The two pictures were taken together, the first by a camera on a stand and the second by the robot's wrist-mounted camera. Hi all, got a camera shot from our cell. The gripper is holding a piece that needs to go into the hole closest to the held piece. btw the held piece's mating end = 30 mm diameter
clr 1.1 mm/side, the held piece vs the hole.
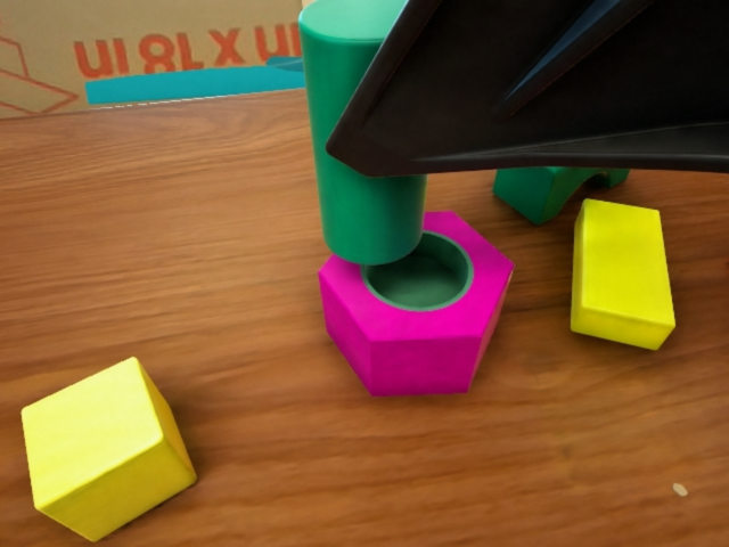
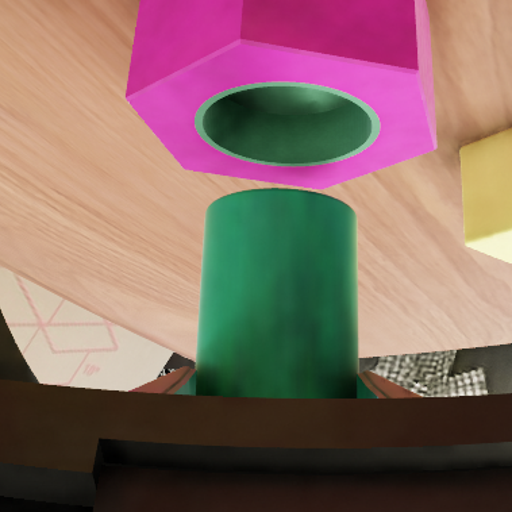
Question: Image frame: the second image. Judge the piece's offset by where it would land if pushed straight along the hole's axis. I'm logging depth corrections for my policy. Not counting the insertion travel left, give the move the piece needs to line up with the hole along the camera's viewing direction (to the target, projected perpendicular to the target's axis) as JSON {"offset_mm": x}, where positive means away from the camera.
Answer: {"offset_mm": -14}
